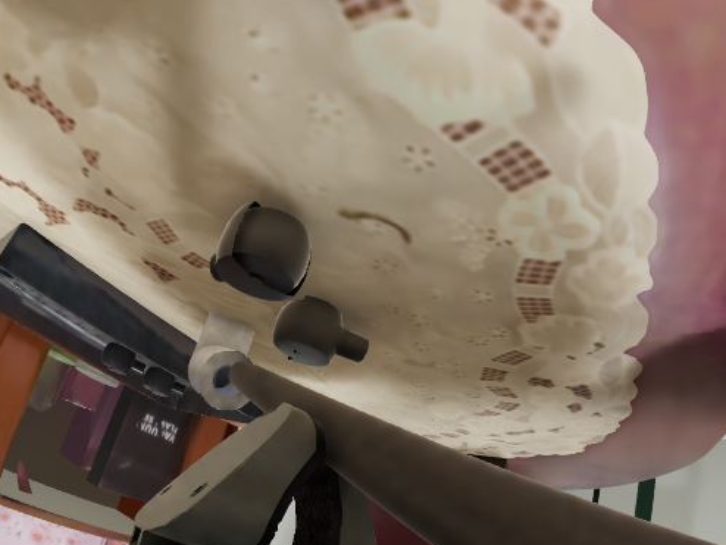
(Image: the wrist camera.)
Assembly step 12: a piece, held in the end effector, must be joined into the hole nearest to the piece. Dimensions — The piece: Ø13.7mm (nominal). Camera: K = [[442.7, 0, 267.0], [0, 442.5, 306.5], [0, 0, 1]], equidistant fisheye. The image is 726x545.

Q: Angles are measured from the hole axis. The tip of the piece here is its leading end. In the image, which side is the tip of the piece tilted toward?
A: Right
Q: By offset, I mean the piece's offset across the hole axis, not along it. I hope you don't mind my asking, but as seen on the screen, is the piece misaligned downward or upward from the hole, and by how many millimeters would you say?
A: Upward, 6.2 mm
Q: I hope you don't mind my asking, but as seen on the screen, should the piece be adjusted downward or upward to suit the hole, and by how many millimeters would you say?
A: Downward, 6.2 mm
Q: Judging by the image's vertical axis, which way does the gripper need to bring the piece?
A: Down
